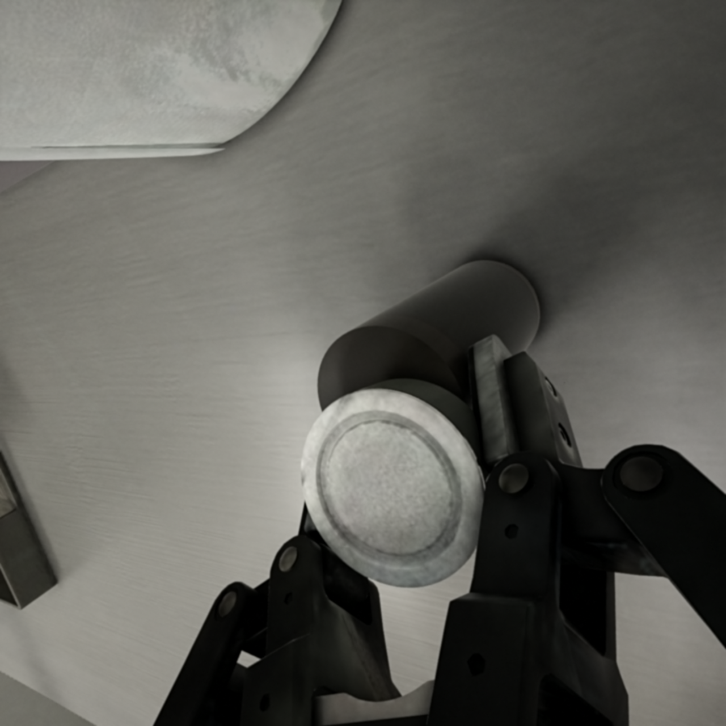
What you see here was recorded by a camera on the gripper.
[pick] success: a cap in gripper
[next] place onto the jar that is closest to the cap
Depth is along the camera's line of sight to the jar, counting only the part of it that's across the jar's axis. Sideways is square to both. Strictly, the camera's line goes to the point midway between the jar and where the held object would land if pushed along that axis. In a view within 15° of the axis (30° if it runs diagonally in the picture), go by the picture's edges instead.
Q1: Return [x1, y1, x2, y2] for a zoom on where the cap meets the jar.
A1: [250, 190, 660, 600]
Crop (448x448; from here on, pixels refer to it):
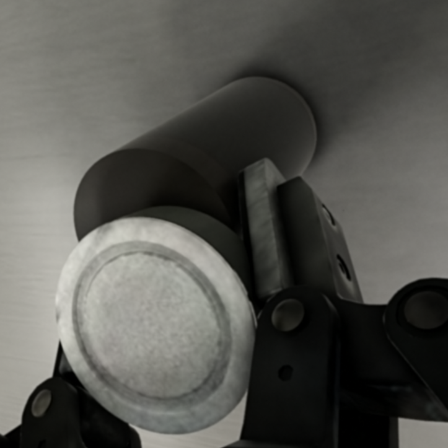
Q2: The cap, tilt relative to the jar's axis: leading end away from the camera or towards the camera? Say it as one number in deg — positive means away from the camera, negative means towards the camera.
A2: 10
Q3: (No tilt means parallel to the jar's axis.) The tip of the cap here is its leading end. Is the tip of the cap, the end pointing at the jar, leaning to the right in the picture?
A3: Yes
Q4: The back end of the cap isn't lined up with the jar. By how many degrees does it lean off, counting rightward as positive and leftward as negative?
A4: -8°
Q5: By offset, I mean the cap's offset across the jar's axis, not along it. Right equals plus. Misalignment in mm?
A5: 14.0 mm
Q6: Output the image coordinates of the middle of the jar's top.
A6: [148, 234]
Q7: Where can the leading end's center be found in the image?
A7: [174, 305]
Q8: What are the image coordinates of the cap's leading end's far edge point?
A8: [115, 361]
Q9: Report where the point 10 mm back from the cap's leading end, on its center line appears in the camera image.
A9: [153, 322]
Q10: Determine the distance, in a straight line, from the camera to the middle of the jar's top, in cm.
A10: 12.5 cm
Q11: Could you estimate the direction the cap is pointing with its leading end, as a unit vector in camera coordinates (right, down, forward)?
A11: [0.48, -0.13, 0.87]
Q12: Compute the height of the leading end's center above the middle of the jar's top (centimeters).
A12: 1.26 cm
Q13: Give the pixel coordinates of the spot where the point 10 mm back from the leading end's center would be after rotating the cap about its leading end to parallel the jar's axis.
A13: [153, 332]
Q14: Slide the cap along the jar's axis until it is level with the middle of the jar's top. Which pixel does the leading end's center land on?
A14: [197, 276]
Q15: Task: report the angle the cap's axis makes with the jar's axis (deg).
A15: 13°
